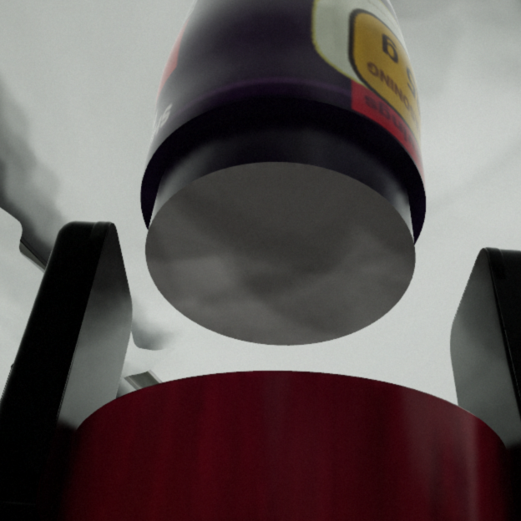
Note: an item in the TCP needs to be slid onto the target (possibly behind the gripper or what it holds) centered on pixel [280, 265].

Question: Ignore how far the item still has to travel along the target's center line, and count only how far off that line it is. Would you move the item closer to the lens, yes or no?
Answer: No
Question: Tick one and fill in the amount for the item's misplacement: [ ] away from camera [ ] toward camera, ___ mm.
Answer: Toward camera, 2.7 mm
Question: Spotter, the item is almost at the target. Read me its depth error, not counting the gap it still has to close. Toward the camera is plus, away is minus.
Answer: +2.7 mm
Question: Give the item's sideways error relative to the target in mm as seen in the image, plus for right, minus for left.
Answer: +2.5 mm
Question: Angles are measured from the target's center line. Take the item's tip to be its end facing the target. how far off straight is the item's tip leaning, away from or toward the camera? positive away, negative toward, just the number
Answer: -7°
